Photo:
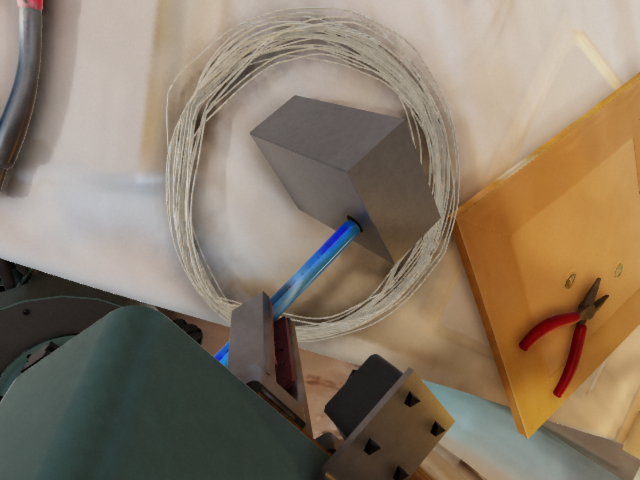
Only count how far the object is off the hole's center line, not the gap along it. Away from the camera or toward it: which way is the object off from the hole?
toward
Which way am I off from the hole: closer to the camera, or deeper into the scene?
Closer to the camera.
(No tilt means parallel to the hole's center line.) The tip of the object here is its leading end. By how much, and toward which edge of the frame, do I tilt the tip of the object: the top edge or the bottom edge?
2° toward the bottom edge
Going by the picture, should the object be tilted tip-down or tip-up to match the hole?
tip-down
